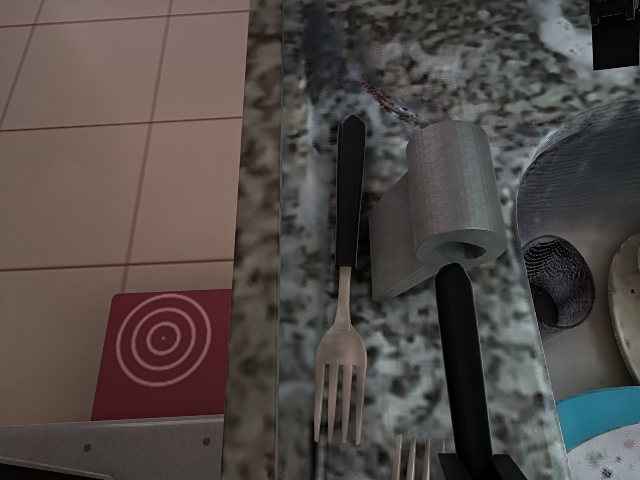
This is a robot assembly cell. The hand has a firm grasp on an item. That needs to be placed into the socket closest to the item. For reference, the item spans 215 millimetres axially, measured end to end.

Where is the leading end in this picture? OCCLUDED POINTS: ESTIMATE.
[451, 267]

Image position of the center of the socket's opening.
[461, 250]

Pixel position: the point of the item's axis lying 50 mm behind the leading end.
[467, 394]

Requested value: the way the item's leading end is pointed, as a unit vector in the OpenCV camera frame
[0.00, -0.88, 0.47]

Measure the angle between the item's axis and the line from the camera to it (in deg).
66 degrees

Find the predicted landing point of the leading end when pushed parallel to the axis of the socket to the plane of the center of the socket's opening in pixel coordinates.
[449, 251]

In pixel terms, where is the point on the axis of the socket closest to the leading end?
[463, 266]

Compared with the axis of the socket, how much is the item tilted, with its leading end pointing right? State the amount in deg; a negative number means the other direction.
0

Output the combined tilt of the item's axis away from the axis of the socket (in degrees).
0 degrees

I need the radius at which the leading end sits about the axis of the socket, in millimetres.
5 mm
